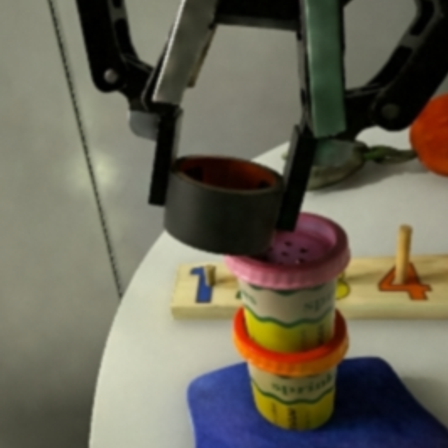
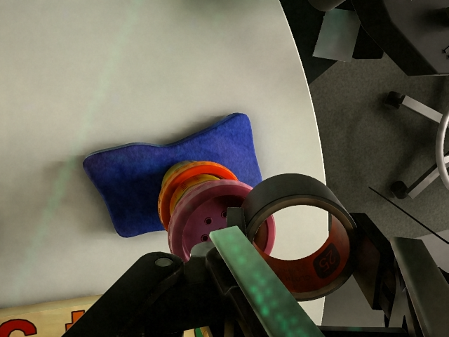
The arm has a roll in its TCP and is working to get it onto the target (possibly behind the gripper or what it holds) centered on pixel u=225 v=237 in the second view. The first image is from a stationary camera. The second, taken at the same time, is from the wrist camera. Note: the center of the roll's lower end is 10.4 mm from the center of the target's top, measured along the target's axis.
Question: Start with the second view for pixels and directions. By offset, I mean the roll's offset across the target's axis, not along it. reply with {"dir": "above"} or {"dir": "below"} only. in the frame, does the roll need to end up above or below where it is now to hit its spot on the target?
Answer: {"dir": "below"}
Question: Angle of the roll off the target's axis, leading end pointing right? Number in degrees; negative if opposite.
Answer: 15
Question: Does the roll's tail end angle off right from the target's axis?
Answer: no
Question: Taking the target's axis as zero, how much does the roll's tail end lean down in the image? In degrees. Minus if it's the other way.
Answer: 6
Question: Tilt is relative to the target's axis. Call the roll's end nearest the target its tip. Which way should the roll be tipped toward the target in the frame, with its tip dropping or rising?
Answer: dropping
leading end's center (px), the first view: (216, 229)
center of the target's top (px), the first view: (284, 236)
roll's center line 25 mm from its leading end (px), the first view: (226, 173)
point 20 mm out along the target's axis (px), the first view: (282, 195)
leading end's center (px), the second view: (289, 222)
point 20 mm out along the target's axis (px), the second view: (238, 254)
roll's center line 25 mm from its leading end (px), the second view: (300, 249)
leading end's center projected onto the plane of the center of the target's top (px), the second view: (280, 215)
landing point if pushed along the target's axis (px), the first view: (219, 249)
